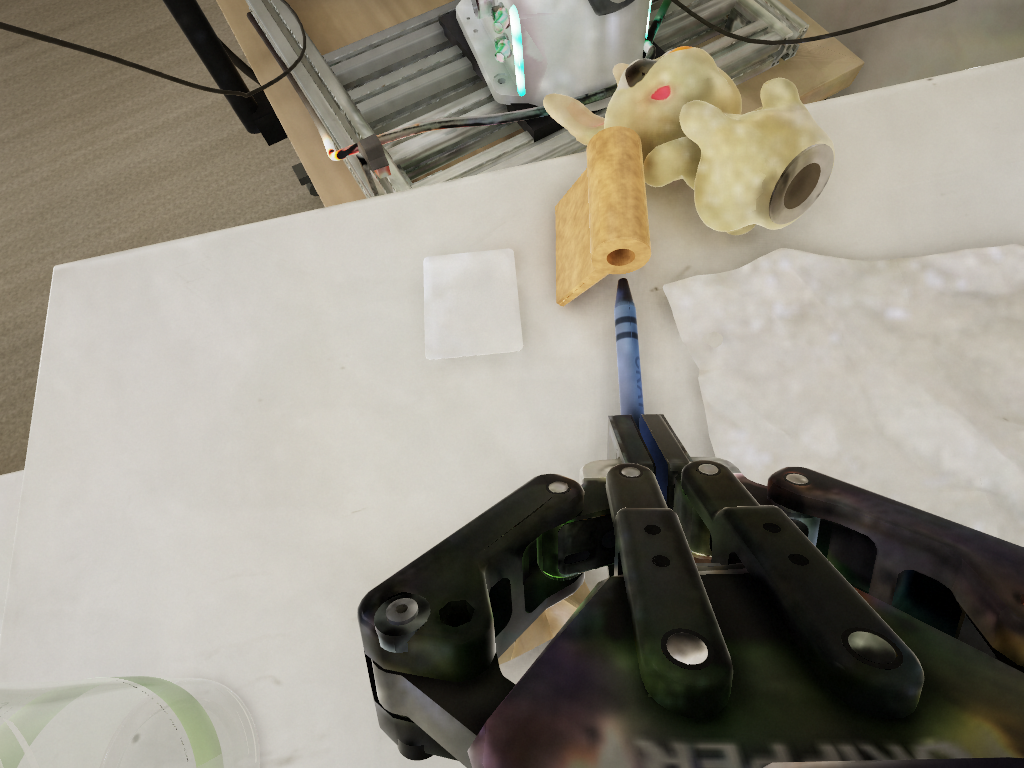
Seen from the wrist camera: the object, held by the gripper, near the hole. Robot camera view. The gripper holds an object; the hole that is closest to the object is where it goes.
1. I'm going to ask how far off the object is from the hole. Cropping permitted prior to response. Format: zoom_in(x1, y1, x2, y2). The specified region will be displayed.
zoom_in(540, 180, 710, 350)
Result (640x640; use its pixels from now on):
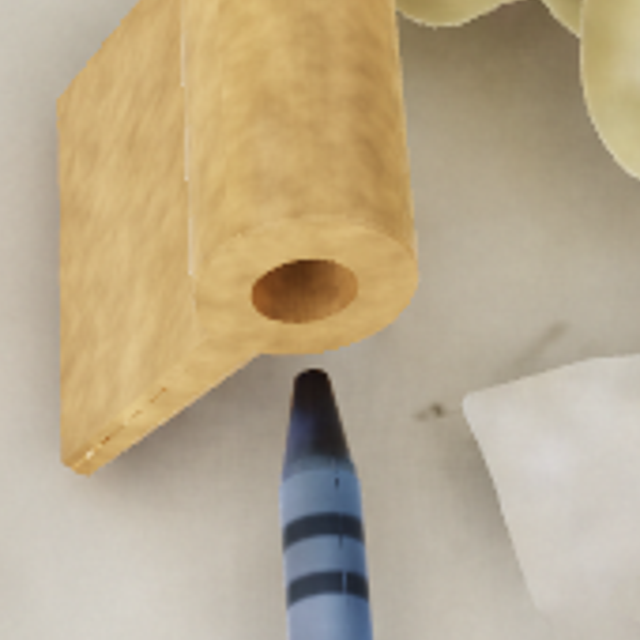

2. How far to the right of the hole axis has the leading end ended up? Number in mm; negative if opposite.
0

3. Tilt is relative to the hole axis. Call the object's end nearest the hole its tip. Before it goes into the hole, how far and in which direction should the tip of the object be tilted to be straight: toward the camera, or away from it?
3° away from the camera

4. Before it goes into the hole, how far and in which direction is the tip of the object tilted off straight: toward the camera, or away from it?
3° toward the camera

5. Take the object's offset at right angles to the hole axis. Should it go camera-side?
Yes.

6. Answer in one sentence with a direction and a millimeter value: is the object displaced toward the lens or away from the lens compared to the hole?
It is displaced 8 mm away from the lens.

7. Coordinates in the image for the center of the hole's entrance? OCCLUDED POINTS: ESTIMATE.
[304, 291]

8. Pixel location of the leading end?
[311, 375]

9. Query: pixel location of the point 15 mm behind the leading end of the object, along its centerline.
[321, 511]

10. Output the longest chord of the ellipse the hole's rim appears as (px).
109

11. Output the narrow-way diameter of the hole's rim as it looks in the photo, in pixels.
63

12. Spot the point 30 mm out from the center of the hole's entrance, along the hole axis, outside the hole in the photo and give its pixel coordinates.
[322, 568]

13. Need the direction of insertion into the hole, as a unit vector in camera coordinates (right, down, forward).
[0.02, -0.93, 0.38]

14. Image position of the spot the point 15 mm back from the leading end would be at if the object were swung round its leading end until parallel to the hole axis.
[320, 507]

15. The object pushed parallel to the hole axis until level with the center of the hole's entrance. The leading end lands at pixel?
[309, 341]
